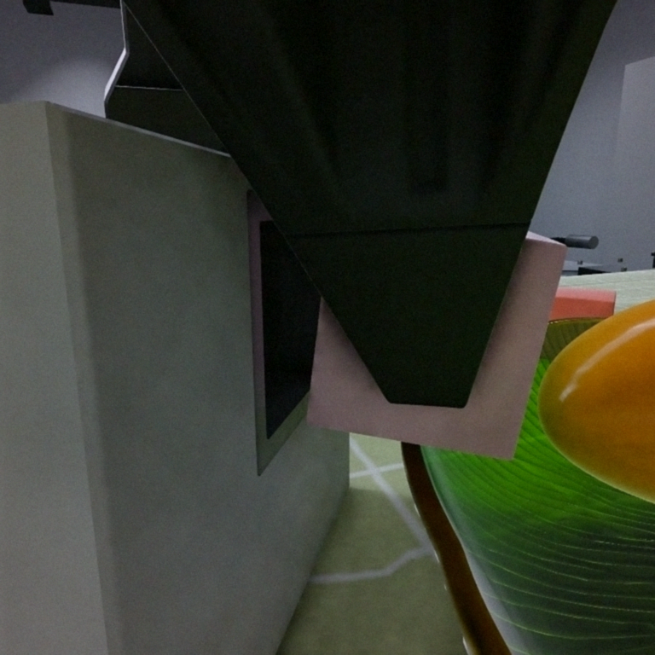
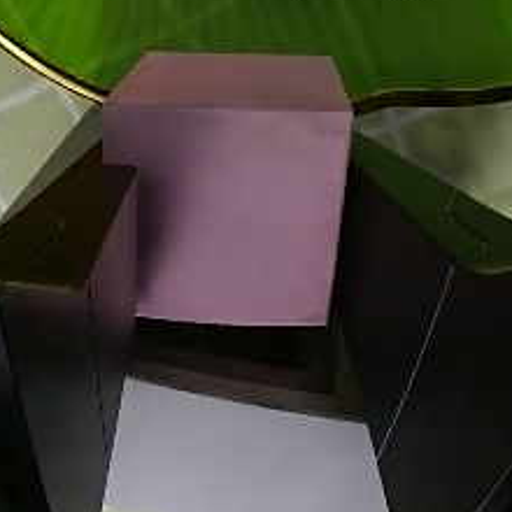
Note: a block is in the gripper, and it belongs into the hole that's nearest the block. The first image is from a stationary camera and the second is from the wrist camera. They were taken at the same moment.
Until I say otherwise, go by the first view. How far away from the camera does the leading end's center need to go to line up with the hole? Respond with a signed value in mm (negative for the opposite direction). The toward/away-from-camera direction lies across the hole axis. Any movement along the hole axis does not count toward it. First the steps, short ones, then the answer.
The first view: leading end at [328, 301], hole at [297, 316]
The second view: leading end at [227, 267], hole at [222, 283]
Let g be the gap along the axis, d the offset away from the first view's camera, and s the offset downward in the first view
s ≈ -2.9 mm
In the first view it looks 5.5 mm out along the axis: 0.95 g + 0.32 d + 0.01 s = 5.5
In the second view it looks 0.3 mm across the axis (right is positive): -0.98 d + 0.22 s = 0.3
Solving: g = 6.1 mm, d = -1.0 mm
Final answer: 1.0
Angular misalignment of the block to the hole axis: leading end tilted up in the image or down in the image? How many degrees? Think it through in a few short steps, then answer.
Leading end at [328, 301]
30 mm back along its center line: [492, 326]
If it were straight, that would be at [498, 307]
The difference has a component of 19.2 px down in the image
At about 5.73 px/mm, that's 19.2 / 5.73 = 3.4 mm
Its back end leans asin(3.4 / 30) = 7° that way, so its leading end points up in the image
Final answer: Up, 7°
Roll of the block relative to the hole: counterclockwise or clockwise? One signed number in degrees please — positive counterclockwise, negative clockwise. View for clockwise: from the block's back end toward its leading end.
3
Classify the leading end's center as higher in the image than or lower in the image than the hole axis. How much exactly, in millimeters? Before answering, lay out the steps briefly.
Leading end at [328, 301], hole at [297, 316]
Gap along the axis ≈ 6.2 mm
Pushed straight in, it lands at [296, 300]
Its miss has a component of 15.2 px up in the image
Scale that way ≈ 5.27 px/mm
Offset = 15.2 / 5.27 = 2.9 mm
Final answer: Higher, 2.9 mm
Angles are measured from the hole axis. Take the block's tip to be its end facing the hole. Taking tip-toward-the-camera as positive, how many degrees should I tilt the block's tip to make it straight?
-9 degrees
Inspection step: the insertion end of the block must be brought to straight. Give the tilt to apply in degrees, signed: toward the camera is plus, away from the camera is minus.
-9°
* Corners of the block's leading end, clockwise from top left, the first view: [326, 209], [349, 205], [329, 360], [301, 424]
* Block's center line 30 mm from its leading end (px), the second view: [231, 99]
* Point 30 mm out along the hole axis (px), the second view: [247, 138]
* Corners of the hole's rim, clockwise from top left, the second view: [154, 211], [319, 242], [310, 373], [100, 328]
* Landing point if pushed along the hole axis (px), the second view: [222, 294]
